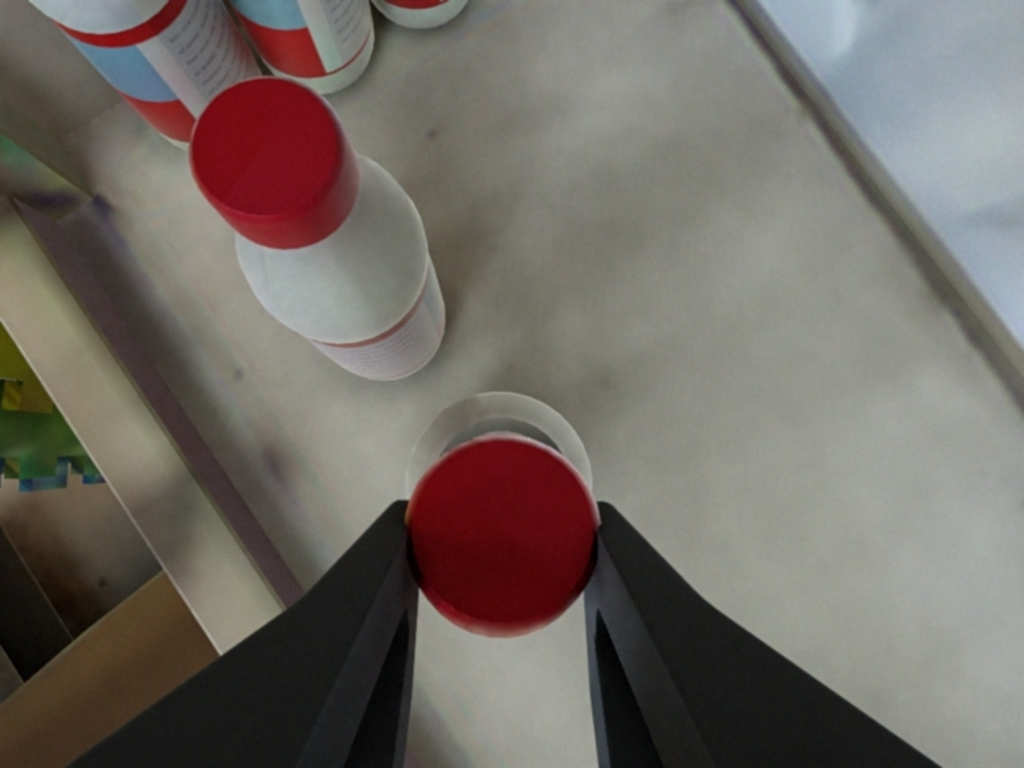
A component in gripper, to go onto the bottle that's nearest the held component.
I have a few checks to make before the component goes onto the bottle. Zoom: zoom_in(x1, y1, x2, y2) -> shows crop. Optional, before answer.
zoom_in(290, 310, 700, 720)
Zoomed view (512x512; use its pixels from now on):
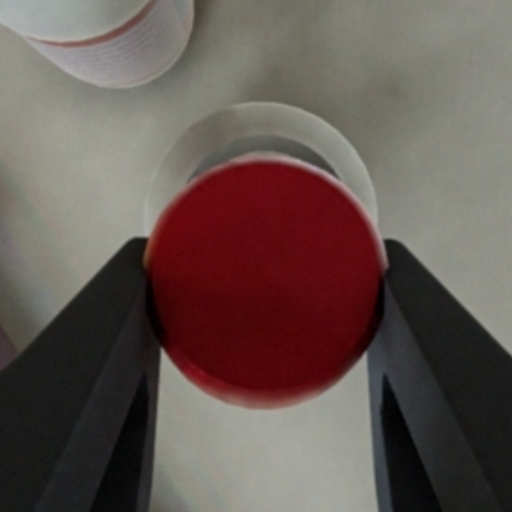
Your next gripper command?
Tilt the component's rear end 12 degrees down in the image, pivoting on its leading end. Shift the component 7.6 mm up in the image. Then push it straight on.
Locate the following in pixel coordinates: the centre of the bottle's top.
(264, 221)
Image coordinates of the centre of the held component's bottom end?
(264, 291)
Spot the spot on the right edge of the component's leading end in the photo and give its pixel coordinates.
(377, 291)
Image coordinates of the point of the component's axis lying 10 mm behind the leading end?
(265, 279)
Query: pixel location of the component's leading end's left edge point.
(151, 292)
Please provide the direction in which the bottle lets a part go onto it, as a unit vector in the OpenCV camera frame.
[-0.02, 0.11, 0.99]
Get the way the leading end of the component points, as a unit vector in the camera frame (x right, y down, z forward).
[-0.02, 0.31, 0.95]
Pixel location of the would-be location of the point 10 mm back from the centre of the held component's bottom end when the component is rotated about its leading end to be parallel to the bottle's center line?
(265, 299)
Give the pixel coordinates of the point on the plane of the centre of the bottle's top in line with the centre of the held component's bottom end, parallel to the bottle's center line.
(263, 285)
